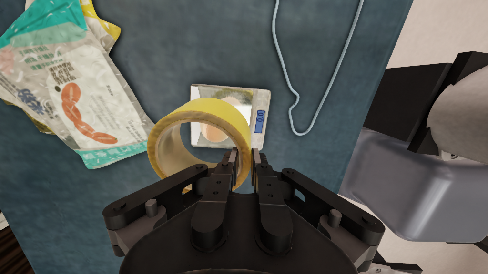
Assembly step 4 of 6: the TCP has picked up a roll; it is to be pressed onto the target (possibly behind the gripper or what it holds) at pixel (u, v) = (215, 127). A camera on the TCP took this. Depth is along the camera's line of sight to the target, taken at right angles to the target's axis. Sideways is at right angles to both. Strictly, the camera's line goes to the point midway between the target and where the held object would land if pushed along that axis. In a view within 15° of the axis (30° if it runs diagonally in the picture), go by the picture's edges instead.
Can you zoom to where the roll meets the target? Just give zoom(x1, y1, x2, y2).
zoom(130, 70, 270, 210)
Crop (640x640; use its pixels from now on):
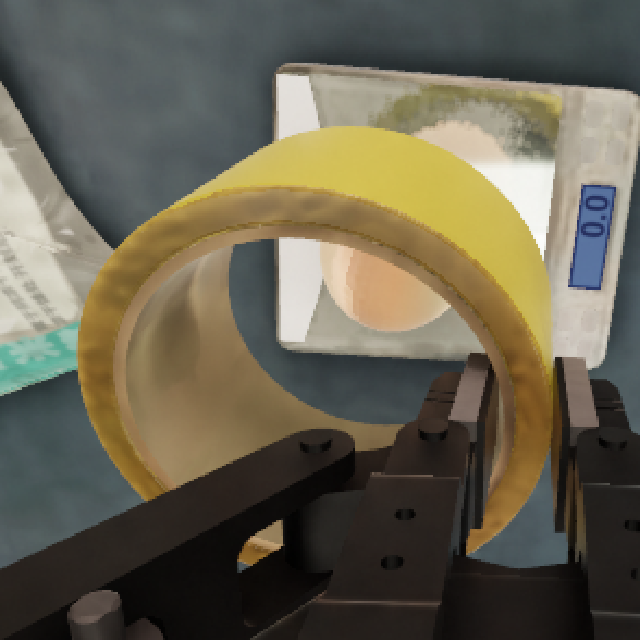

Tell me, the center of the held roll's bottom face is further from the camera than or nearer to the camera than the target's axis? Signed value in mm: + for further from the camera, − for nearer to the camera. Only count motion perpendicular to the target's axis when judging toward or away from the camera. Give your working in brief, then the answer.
Leading end at [371, 307], target at [391, 261]
Gap along the axis ≈ 8.2 mm
Pushed straight on, it lands at [376, 298]
Its miss has a component of 39.4 px further from the camera
Scale that way ≈ 3.23 px/mm
Offset = 39.4 / 3.23 = 12.2 mm
=> +12.2

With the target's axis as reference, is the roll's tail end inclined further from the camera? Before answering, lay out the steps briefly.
If it were straight, the roll would be seen about 22° from end-on
It's seen about 30° from end-on
Its tail end leans 30 - 22 = 8° further from the camera, so its leading end points nearer to the camera
=> Yes

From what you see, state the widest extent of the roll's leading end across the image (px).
369 px

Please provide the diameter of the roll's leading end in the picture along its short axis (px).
317 px

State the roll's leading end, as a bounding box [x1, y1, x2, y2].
[190, 126, 551, 452]

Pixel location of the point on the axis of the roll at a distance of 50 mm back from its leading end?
[319, 409]

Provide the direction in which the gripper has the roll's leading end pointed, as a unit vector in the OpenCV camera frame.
[0.04, -0.44, 0.90]

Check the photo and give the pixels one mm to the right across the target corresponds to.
3.5

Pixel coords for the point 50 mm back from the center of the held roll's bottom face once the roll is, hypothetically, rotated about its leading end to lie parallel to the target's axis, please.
[330, 386]

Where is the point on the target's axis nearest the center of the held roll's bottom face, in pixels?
[386, 269]
